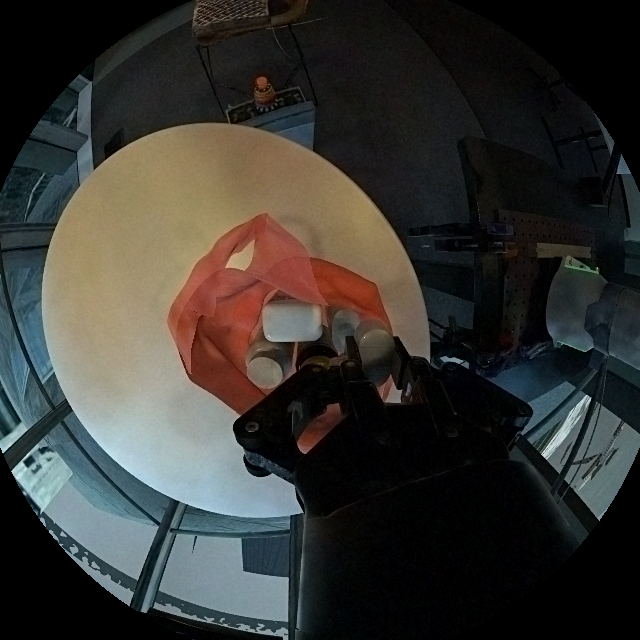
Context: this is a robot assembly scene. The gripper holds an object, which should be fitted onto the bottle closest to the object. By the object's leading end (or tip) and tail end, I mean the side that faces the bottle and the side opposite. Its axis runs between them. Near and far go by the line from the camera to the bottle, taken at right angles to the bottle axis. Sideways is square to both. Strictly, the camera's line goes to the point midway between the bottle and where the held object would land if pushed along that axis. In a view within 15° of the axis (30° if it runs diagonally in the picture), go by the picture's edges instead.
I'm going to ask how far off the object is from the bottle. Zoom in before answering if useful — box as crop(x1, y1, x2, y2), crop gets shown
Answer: crop(330, 300, 430, 400)
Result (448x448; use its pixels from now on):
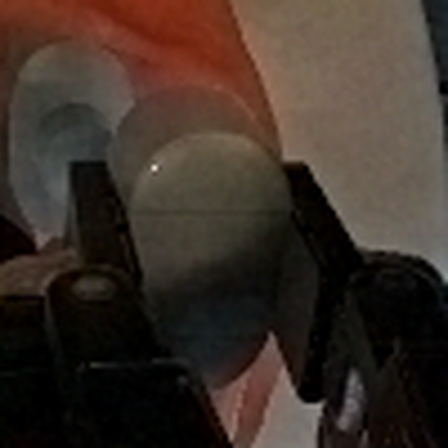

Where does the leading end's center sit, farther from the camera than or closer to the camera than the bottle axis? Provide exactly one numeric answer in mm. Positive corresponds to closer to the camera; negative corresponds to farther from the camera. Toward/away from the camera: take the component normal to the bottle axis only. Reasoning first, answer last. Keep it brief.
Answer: Leading end at (179, 213), bottle at (84, 166)
Gap along the axis ≈ 42.4 mm
Pushed straight on, it lands at (128, 128)
Its miss has a component of 12.9 px closer to the camera
Scale that way ≈ 4.56 px/mm
Offset = 12.9 / 4.56 = 2.8 mm
So: 2.8
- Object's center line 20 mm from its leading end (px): (201, 274)
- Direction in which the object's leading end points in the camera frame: [0.03, -0.34, 0.94]
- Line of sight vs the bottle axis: 23 degrees
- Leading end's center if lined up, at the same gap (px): (124, 259)
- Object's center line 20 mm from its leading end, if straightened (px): (211, 268)
